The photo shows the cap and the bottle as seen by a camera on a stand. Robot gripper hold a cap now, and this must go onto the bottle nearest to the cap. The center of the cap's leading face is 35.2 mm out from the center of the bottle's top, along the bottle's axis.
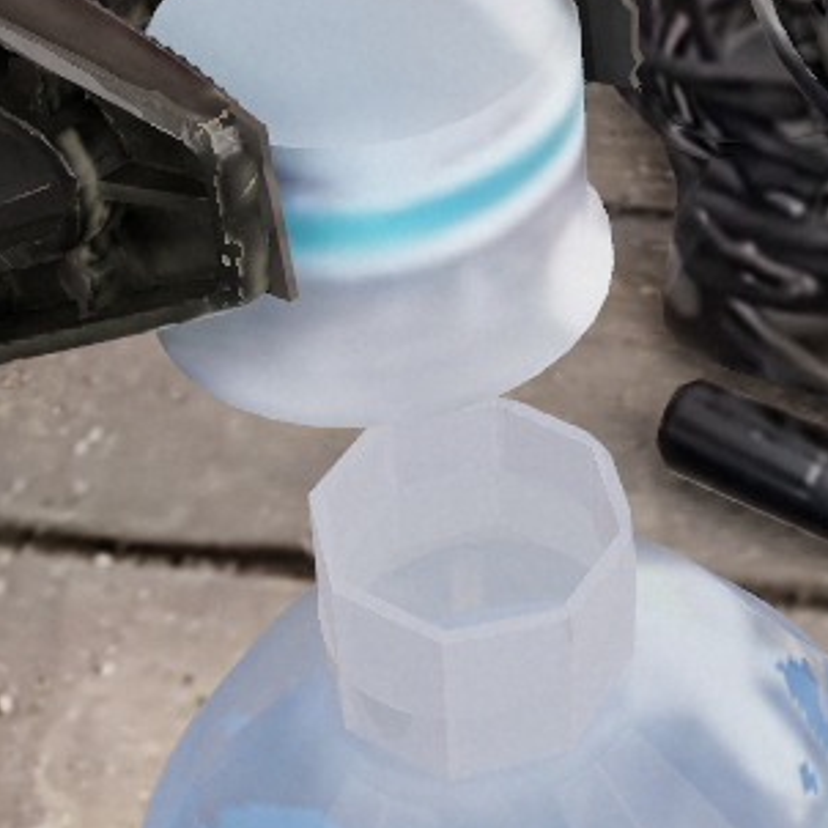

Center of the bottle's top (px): (468, 513)
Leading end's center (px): (381, 272)
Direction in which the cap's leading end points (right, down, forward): [0.07, 0.71, 0.70]
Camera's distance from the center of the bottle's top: 22.1 cm
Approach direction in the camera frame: [0.02, 0.66, 0.75]
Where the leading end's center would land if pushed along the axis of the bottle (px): (400, 568)
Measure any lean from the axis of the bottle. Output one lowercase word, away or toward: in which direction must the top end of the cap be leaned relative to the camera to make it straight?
toward
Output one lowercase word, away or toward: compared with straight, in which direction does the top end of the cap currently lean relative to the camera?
away
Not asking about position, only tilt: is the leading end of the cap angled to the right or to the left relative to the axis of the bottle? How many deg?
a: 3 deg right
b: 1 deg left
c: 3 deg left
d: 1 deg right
a
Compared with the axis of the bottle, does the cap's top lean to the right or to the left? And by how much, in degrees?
Left, 3 deg
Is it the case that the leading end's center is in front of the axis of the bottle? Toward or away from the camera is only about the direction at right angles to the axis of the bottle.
Yes
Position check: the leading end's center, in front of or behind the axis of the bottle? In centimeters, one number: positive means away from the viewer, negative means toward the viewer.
-0.56
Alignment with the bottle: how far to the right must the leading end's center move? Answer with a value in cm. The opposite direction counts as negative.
0.60
